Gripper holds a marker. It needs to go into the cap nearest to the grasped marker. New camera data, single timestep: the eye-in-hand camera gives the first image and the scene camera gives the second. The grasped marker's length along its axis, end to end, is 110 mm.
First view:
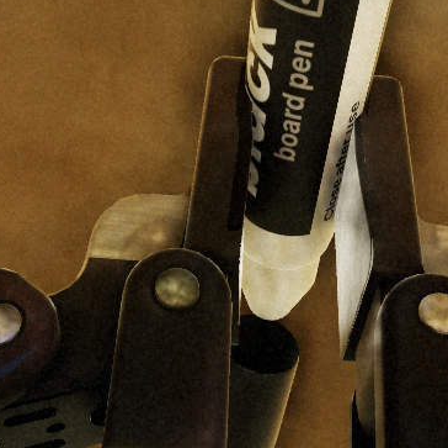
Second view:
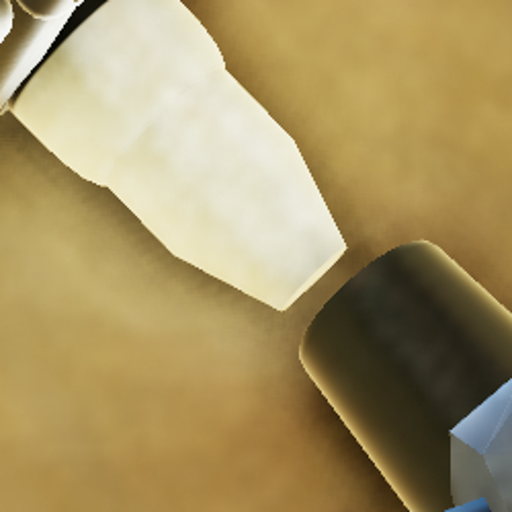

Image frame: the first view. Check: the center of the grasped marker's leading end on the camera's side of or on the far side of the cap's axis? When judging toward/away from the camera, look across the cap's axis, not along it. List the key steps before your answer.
The first view: leading end at [269, 301], cap at [259, 344]
The second view: leading end at [313, 279], cap at [368, 304]
Let g be the gap along the axis, d the offset away from the first view's camera, and s the offset to the right in the first view
s ≈ -0.9 mm
In the first view it looks 7.8 mm out along the axis: 0.73 g + 0.68 d = 7.8
In the second view it looks 4.9 mm out along the axis: 0.95 g - 0.31 d - 0.08 s = 4.9
Solving: g = 6.5 mm, d = 4.5 mm
So: far side
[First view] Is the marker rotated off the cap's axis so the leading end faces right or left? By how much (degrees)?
right, 6 degrees
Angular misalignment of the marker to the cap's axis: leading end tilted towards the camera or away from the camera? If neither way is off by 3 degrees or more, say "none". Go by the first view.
away
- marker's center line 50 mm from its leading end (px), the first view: [305, 91]
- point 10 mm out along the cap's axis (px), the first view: [274, 305]
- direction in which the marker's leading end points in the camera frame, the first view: [-0.08, 0.72, 0.68]
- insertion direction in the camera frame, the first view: [-0.25, 0.82, 0.51]
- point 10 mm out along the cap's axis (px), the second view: [295, 222]
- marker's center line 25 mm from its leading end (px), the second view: [113, 74]
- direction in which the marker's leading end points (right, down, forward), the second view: [0.70, 0.71, -0.04]
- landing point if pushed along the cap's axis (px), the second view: [361, 332]
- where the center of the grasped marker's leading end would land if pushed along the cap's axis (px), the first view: [260, 327]
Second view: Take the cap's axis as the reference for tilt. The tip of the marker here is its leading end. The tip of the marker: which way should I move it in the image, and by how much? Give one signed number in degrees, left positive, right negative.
3°
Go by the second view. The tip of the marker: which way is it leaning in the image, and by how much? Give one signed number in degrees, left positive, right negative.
-3°
